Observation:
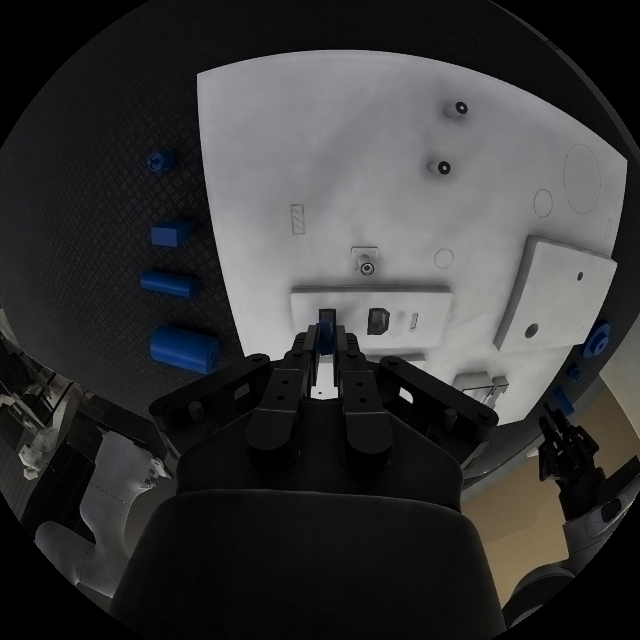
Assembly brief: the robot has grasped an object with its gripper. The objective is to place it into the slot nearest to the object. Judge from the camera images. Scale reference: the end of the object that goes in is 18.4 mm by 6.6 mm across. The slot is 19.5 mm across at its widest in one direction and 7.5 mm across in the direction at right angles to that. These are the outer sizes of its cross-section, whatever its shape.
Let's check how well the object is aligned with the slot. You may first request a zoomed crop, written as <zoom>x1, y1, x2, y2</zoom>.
<zoom>290, 300, 390, 400</zoom>
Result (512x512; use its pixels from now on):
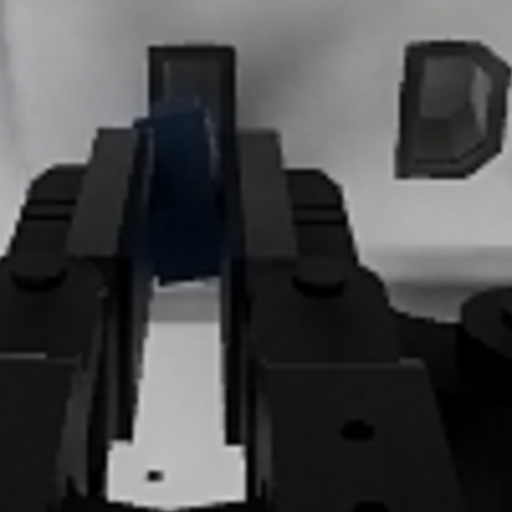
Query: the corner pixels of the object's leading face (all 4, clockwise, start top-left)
(149,102), (197,93), (226,216), (179,225)
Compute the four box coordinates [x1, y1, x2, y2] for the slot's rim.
[164, 59, 220, 172]
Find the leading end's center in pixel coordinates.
(188,160)
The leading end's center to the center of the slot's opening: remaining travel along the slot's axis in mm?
10 mm
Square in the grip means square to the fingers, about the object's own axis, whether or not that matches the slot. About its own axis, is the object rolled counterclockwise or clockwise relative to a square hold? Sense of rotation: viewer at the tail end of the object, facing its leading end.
counterclockwise
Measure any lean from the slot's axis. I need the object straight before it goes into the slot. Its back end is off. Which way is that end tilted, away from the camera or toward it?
Toward the camera.
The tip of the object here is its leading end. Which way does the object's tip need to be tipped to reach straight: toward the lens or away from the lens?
Toward the lens, by 15°.
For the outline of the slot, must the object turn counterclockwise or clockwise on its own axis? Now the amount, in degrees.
clockwise, 11°
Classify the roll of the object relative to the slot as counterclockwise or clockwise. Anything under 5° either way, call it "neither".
counterclockwise
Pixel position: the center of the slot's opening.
(193,117)
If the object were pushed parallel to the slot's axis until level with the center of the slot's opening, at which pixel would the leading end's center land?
(190,118)
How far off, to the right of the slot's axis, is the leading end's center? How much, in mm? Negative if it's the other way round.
0
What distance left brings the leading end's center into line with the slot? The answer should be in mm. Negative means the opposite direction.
0
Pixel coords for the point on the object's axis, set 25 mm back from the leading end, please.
(185,240)
